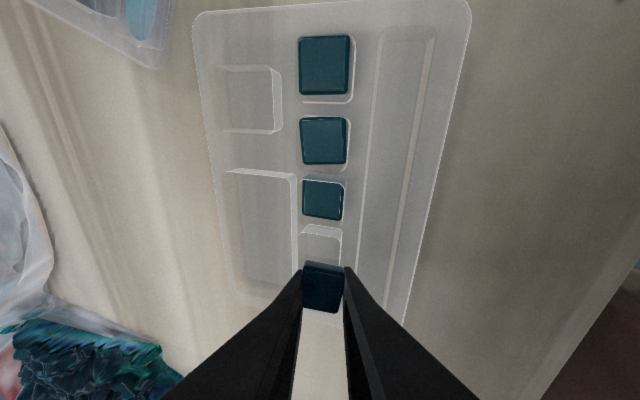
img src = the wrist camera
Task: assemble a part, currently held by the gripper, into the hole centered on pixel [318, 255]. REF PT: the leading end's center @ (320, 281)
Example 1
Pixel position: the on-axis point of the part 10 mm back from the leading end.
(320, 291)
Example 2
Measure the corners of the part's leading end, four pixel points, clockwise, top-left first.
(304, 257), (345, 266), (336, 303), (296, 295)
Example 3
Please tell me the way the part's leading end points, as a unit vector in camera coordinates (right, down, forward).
[0.01, -0.14, 0.99]
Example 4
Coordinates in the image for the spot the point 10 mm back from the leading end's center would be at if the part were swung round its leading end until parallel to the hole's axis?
(315, 295)
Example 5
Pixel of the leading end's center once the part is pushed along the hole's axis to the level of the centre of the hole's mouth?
(324, 271)
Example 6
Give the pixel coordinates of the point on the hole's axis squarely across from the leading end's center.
(314, 263)
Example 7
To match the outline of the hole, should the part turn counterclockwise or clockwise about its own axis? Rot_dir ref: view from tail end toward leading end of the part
counterclockwise
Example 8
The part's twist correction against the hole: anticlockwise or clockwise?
The twist correction is anticlockwise.
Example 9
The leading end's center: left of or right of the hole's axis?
right
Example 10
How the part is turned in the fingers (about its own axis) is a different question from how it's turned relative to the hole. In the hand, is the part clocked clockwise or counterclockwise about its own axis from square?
clockwise
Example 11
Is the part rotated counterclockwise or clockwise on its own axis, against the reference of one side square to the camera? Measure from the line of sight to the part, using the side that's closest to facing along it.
clockwise
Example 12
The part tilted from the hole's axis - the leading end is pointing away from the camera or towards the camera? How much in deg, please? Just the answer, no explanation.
away, 17°
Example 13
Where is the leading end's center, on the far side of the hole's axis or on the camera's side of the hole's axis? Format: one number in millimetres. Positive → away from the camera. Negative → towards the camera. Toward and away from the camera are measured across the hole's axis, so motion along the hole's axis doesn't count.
8.1
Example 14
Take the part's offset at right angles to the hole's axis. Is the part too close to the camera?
No.
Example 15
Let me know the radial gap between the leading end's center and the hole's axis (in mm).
10.2 mm
